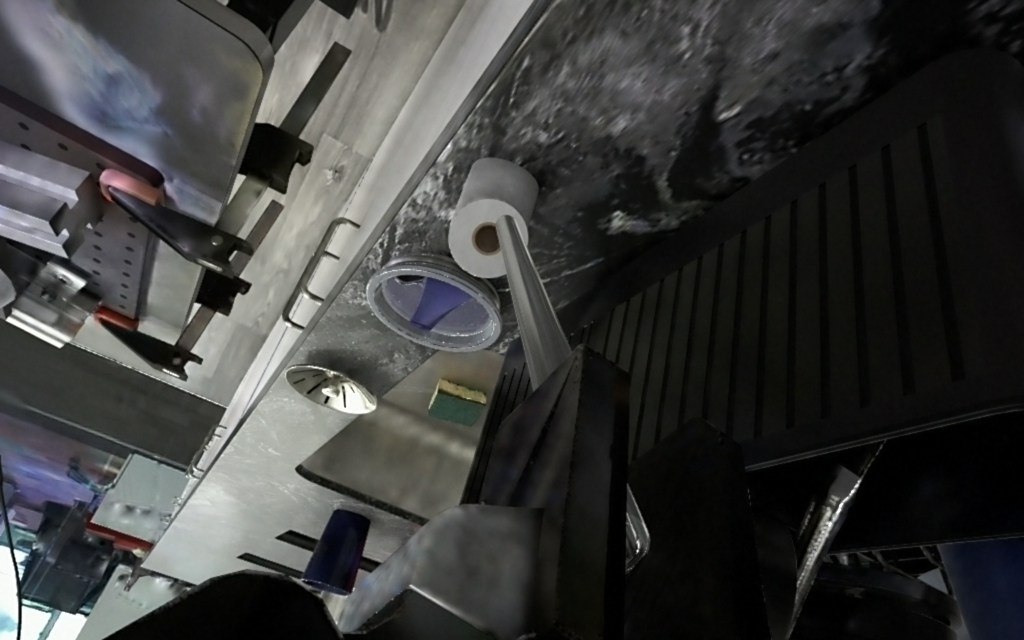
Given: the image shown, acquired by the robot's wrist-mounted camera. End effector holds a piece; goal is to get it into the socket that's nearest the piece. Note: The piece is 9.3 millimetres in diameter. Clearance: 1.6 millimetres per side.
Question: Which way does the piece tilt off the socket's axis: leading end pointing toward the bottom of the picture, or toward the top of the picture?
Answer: up
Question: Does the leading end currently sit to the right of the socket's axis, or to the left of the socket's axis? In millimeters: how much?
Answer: 7.4 mm right
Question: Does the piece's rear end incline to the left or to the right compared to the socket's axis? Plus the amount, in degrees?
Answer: 0 degrees
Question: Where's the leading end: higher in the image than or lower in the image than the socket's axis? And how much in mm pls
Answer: 7.2 mm higher
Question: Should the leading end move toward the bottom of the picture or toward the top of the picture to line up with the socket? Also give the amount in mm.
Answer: 7.2 mm down
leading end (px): [506, 225]
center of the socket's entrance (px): [488, 238]
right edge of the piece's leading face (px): [517, 225]
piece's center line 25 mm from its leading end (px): [509, 236]
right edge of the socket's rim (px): [502, 238]
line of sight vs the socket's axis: 9 degrees
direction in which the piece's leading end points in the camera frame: [-0.06, -0.31, 0.95]
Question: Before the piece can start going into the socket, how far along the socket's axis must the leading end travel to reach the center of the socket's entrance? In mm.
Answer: Unclear from nearly end-on: about 3 to 33 mm. A look from the side would settle it.
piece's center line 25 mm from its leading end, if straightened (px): [510, 234]
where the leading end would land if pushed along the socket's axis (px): [505, 222]
